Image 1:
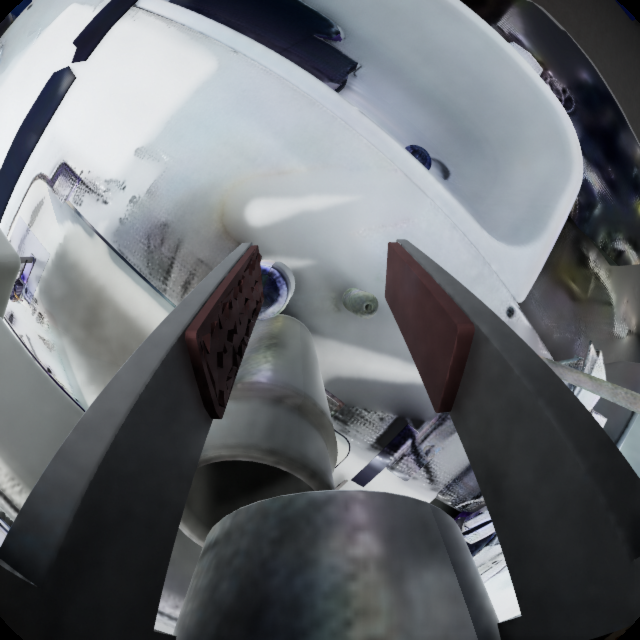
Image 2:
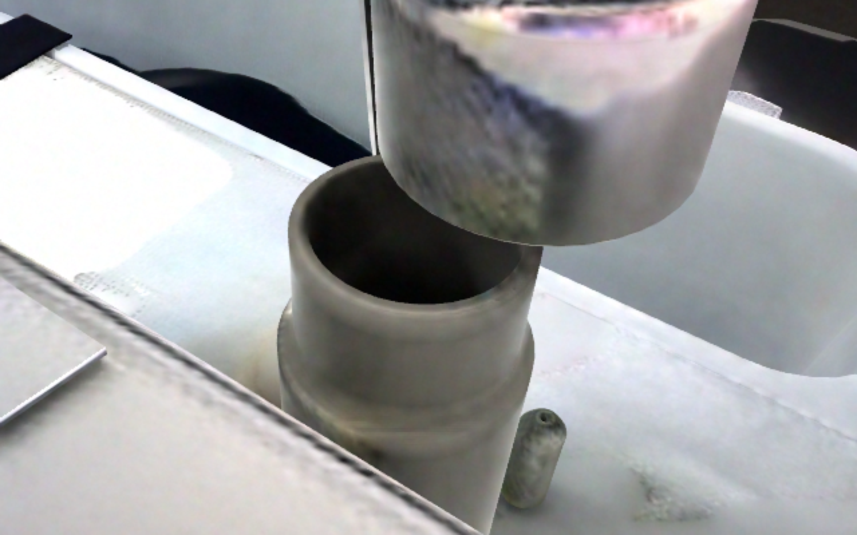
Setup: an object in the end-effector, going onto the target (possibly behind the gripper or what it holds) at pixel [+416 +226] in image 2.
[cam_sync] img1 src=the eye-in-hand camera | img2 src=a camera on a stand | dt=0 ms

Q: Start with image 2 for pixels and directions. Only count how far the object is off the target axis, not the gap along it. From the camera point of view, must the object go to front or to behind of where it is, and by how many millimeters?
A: To front, 8 mm
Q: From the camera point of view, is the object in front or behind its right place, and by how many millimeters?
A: Behind, 8 mm
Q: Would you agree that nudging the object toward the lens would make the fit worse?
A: No
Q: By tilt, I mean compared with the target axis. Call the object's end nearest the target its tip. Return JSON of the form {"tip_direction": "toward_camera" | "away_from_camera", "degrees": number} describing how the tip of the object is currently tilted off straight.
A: {"tip_direction": "away_from_camera", "degrees": 4}
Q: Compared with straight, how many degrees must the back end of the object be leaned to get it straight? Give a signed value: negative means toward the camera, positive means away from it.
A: +4°
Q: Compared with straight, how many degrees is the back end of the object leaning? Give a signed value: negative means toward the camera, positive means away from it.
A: -4°
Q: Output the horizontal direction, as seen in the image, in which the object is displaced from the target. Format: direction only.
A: right
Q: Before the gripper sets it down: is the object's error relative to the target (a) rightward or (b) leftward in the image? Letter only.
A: a
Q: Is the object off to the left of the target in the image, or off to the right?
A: It's off to the right.
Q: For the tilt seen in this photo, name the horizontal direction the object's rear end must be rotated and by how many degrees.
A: Right, 4°
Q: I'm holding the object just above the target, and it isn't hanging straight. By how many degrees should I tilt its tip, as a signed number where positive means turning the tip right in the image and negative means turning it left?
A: -4°
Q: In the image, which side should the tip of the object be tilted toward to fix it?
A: Left
